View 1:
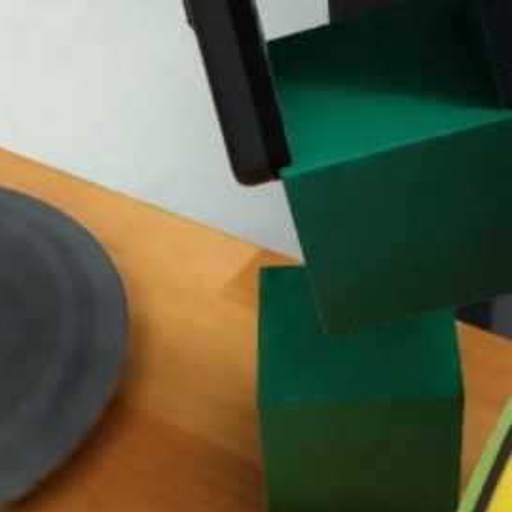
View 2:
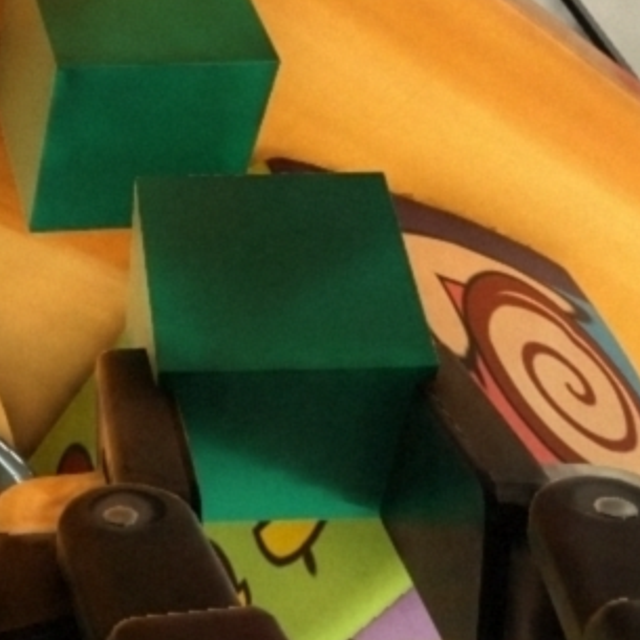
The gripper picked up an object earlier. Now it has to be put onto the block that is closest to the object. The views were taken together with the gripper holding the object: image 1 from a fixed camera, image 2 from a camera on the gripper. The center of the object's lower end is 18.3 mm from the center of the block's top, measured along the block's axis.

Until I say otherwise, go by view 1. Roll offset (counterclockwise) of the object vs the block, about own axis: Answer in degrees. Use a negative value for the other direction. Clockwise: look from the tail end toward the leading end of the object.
7
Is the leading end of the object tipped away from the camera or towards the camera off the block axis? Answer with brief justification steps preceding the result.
If it were straight, the object would be seen about 48° from end-on
It's seen about 46° from end-on
Its tail end leans 48 - 46 = 2° towards the camera, so its leading end points away from the camera
Final answer: Away
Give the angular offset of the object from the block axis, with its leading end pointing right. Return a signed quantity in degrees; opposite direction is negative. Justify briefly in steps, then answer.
Leading end at (413, 240)
20 mm back along its center line: (391, 132)
If it were straight, that would be at (415, 126)
The difference has a component of 24.2 px left
At about 7.93 px/mm, that's 24.2 / 7.93 = 3.1 mm
Its tail end leans asin(3.1 / 20) = 9° that way, so its leading end points right
Final answer: 9
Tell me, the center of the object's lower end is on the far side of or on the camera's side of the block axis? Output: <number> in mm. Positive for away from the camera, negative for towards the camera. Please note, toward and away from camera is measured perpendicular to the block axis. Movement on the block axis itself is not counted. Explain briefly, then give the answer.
View 1: leading end at (413, 240), block at (355, 327)
View 2: leading end at (247, 255), block at (151, 151)
Let g be the gap along the axis, d the offset away from view 1's camera, and s the offset to the right in view 1
s ≈ 8.2 mm
In view 1 it looks 11.9 mm out along the axis: 0.7 g + 0.71 d - 0.02 s = 11.9
In view 2 it looks 16.3 mm out along the axis: 0.71 g - 0.62 d + 0.33 s = 16.3
Solving: g = 18.3 mm, d = -1.0 mm
Final answer: -1.0
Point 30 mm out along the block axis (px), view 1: (351, 172)
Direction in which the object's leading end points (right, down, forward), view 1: [0.33, 0.68, 0.66]
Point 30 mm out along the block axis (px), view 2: (213, 323)
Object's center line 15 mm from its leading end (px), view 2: (265, 350)
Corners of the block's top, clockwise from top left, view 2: (57, 65), (283, 60), (233, 225), (27, 235)
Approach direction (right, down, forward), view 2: [-0.18, -0.70, 0.69]
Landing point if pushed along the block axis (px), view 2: (208, 156)
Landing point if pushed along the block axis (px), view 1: (412, 332)
